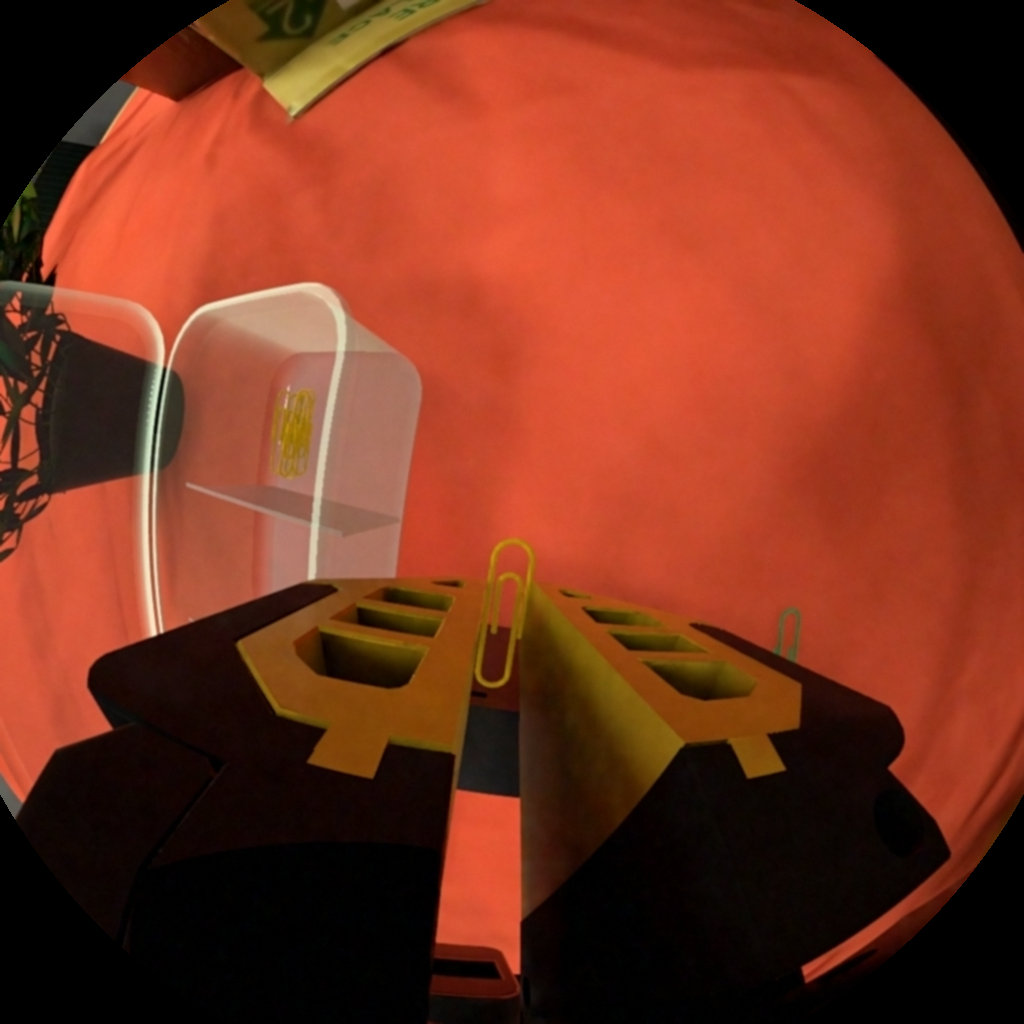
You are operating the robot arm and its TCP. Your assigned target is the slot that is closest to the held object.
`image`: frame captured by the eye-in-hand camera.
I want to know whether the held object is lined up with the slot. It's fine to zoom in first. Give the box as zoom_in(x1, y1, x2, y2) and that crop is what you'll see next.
zoom_in(380, 530, 590, 740)
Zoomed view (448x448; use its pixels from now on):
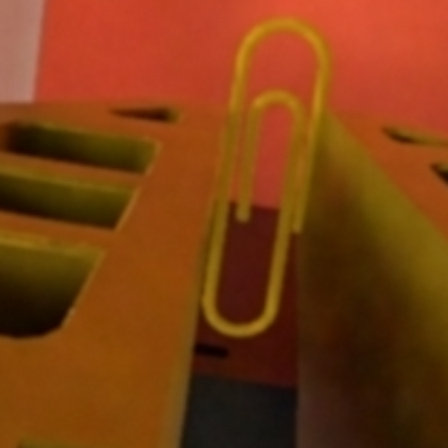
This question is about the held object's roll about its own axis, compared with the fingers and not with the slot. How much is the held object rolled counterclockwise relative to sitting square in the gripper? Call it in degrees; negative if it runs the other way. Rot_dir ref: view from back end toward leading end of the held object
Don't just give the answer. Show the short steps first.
Across its leading end, its midline runs from (208, 332) to (263, 338)
Square in the fingers, that would run from (208, 332) to (263, 337)
So it's rolled about 1° clockwise
Final answer: -1
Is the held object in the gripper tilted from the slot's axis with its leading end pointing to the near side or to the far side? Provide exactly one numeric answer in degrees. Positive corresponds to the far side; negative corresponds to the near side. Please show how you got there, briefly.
If it were straight, the held object would be seen about 58° from end-on
It's seen about 57° from end-on
Its back end leans 58 - 57 = 1° to the near side, so its leading end points to the far side
Final answer: 1
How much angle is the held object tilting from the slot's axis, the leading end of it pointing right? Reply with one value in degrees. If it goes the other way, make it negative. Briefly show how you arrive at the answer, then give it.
Leading end at (236, 335)
30 mm back along its center line: (274, 67)
If it were straight, that would be at (281, 66)
The difference has a component of 7.4 px left
At about 10.57 px/mm, that's 7.4 / 10.57 = 0.7 mm
Its back end leans asin(0.7 / 30) = 1° that way, so its leading end points right
Final answer: 1
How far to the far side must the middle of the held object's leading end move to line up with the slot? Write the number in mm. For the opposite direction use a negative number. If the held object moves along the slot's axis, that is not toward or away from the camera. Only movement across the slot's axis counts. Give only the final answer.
0.2
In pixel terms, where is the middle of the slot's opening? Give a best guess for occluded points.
(189, 346)
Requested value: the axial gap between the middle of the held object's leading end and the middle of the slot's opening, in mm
2.6 mm
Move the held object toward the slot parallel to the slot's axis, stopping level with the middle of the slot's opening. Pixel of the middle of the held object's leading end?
(232, 355)
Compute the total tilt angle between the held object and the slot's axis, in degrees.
2 degrees
